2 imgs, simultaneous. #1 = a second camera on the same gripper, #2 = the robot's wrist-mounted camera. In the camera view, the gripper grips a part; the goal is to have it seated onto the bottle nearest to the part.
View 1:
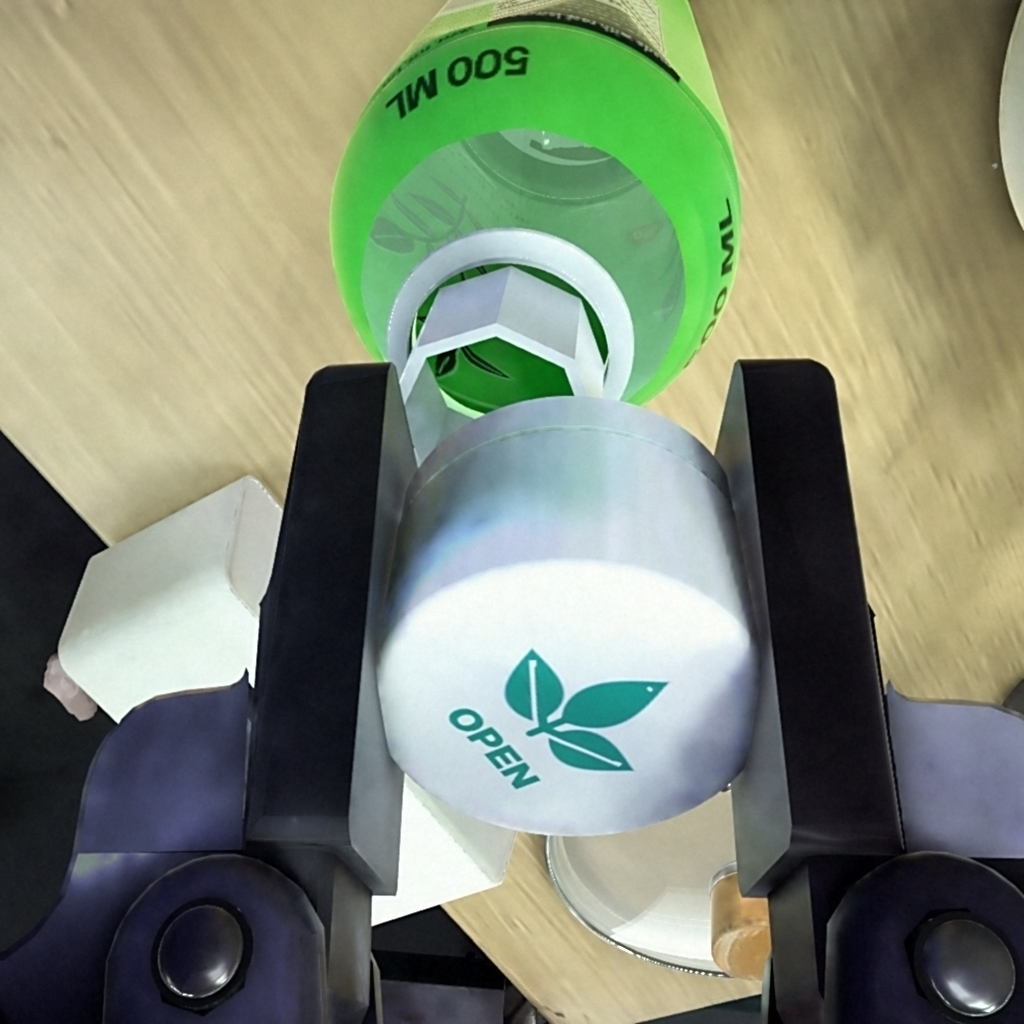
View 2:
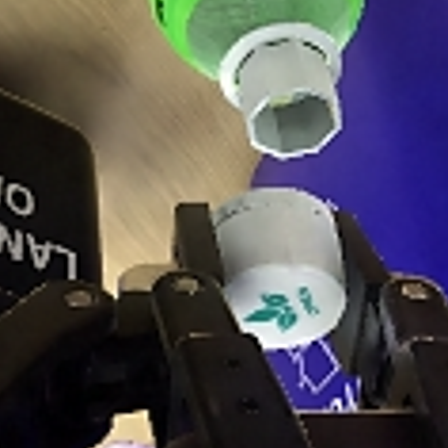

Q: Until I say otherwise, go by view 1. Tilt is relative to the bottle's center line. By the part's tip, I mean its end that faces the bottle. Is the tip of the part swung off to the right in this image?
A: No.

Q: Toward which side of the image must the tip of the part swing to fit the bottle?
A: Right

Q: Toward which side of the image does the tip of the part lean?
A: Left

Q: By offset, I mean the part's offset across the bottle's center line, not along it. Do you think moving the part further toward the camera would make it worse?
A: Yes

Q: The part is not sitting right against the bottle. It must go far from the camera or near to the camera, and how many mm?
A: Far from the camera, by 6.5 mm.

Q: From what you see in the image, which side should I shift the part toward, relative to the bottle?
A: The left

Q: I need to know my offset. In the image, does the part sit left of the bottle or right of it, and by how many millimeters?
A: Right of it, 9.1 mm

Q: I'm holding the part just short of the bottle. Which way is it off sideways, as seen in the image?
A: Right.

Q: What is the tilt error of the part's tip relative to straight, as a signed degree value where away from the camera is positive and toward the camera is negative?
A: -4°

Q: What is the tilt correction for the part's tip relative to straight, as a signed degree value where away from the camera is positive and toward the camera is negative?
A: +4°
